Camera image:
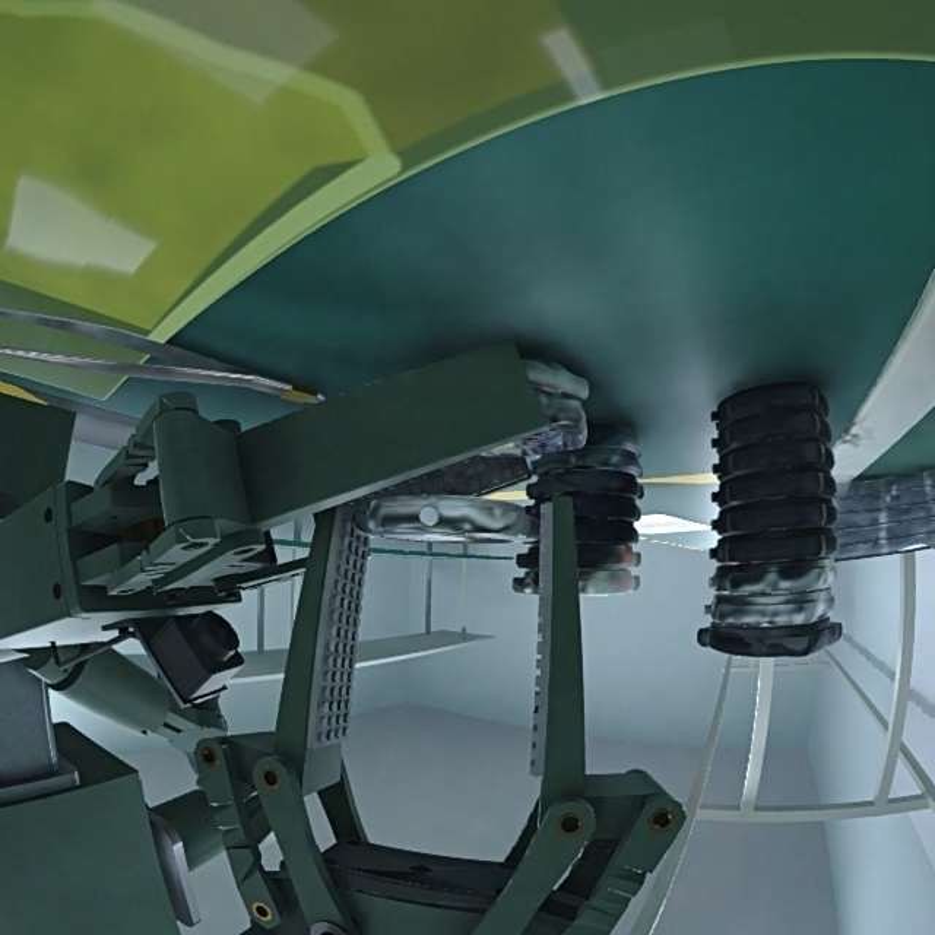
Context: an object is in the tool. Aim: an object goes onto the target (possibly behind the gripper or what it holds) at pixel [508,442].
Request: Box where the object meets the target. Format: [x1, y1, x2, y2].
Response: [120, 150, 580, 610]
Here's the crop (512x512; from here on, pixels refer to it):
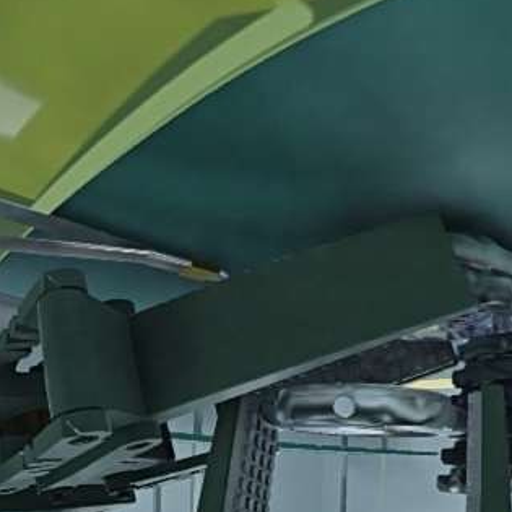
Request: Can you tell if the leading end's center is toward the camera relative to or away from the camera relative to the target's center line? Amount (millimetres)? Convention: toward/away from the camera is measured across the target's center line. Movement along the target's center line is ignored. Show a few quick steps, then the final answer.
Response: Leading end at (365, 395), target at (432, 324)
Gap along the axis ≈ 20.4 mm
Pushed straight on, it lands at (367, 316)
Its miss has a component of 6.8 px toward the camera
Scale that way ≈ 1.03 px/mm
Offset = 6.8 / 1.03 = 6.6 mm
=> Toward, 6.6 mm
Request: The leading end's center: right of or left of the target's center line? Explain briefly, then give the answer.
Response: Leading end at (365, 395), target at (432, 324)
Gap along the axis ≈ 20.4 mm
Pushed straight on, it lands at (367, 316)
Its miss has a component of 65.1 px left
Scale that way ≈ 3.79 px/mm
Offset = 65.1 / 3.79 = 17.2 mm
=> Left
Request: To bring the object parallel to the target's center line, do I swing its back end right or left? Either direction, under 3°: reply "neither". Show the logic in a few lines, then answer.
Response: Leading end at (365, 395)
10 mm back along its center line: (363, 435)
If it were straight, that would be at (364, 435)
The difference has a component of 0.4 px left
At about 4.03 px/mm, that's 0.4 / 4.03 = 0.1 mm
Its back end leans asin(0.1 / 10) = 1° that way, so its leading end points right
=> neither
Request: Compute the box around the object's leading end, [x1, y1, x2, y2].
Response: [279, 381, 451, 405]
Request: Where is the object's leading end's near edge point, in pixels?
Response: (358, 381)
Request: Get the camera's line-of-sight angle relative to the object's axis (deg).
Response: 83°
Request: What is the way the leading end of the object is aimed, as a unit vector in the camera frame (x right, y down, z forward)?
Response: [0.03, -0.98, 0.21]
